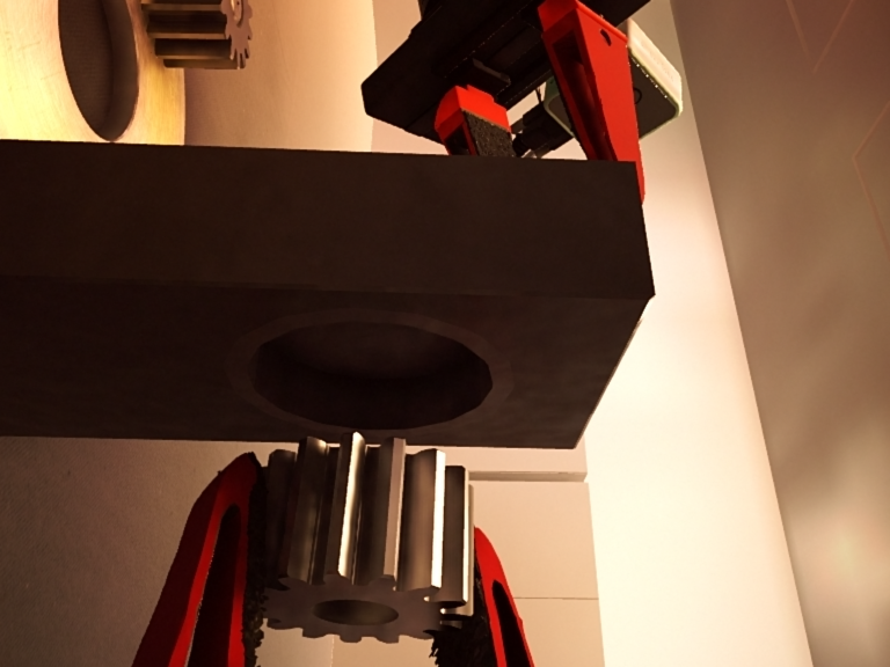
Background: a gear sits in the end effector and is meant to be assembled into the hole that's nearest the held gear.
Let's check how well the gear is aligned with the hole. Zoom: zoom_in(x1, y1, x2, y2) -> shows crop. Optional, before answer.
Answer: zoom_in(140, 227, 580, 667)
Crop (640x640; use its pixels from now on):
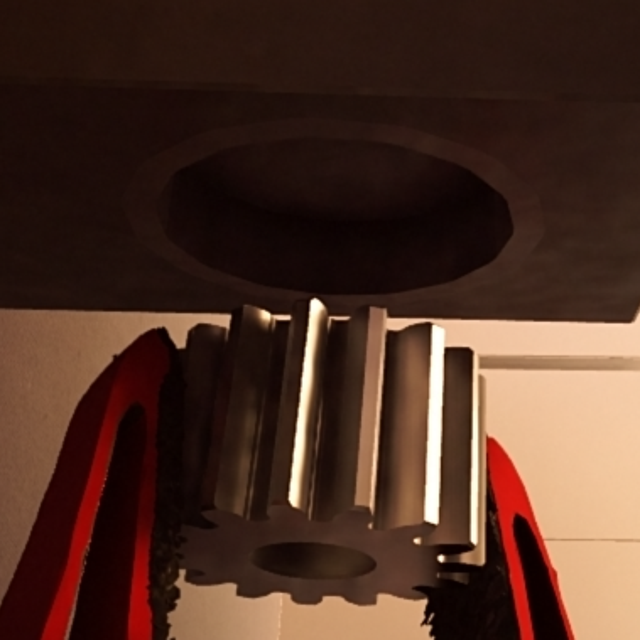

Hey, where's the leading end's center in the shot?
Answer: [331, 372]

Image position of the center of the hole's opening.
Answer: [336, 227]

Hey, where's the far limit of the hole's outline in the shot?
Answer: [332, 295]

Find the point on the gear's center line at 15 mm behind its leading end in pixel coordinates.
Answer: [320, 480]

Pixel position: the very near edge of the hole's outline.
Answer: [341, 137]

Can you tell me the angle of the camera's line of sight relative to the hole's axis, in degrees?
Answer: 64

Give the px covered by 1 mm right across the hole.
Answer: 7.6

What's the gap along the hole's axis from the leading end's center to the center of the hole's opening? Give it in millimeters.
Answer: 15 mm

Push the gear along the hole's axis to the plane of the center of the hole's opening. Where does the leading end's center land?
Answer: [337, 271]

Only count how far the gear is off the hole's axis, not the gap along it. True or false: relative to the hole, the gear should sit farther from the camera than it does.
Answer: False

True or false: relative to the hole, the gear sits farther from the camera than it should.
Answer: True

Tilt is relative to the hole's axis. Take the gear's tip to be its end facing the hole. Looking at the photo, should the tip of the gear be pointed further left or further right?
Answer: It should be pointed further left.

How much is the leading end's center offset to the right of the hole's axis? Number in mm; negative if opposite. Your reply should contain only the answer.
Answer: 0

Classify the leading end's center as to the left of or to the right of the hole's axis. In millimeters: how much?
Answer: 0 mm

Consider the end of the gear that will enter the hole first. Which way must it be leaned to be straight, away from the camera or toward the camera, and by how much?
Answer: Toward the camera, 6°

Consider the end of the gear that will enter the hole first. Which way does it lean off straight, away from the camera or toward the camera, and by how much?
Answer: Away from the camera, 6°
